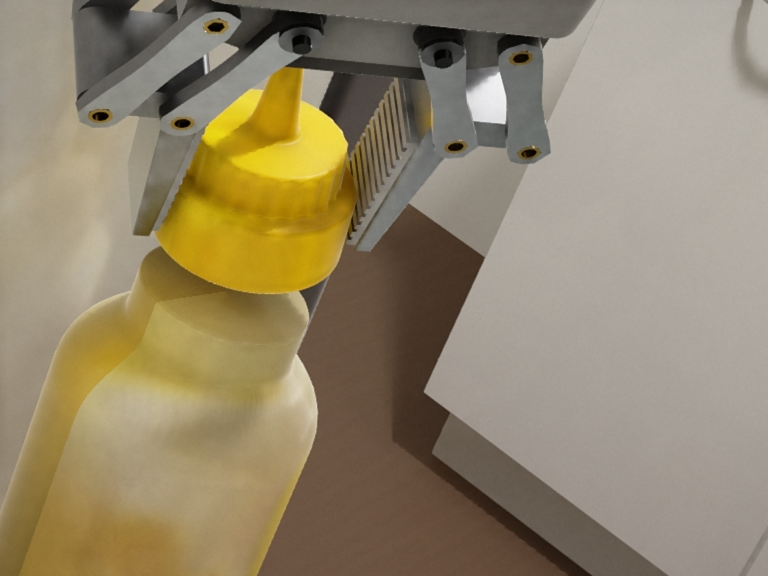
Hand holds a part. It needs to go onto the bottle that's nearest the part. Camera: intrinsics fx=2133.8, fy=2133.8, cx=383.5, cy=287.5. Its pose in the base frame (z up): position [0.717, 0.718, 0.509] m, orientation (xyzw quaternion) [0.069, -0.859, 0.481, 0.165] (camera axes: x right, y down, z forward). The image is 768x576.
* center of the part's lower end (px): [246, 232]
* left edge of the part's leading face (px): [153, 204]
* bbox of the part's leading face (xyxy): [150, 173, 340, 295]
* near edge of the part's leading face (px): [225, 288]
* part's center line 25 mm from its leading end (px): [264, 160]
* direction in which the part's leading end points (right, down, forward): [-0.24, 0.77, 0.60]
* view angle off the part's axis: 54 degrees
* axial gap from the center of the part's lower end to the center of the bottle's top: 1.76 cm
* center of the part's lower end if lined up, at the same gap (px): [245, 239]
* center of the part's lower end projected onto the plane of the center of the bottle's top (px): [226, 283]
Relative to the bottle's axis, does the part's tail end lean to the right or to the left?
left
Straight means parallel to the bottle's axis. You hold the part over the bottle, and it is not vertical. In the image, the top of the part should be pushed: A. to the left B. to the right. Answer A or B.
B
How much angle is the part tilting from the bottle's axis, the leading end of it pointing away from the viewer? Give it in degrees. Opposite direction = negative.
7
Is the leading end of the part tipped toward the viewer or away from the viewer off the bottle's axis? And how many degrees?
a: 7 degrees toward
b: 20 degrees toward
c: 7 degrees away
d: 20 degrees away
c
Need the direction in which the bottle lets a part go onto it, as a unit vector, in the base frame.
[0.00, 0.00, -1.00]
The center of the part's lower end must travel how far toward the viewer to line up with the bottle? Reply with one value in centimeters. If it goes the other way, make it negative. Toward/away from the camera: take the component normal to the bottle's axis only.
0.39
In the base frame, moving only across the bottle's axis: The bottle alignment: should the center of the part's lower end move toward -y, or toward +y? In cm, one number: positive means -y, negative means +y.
-0.40
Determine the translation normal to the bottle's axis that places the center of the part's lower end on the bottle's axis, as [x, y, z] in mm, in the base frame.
[0.0, 4.0, 0.0]
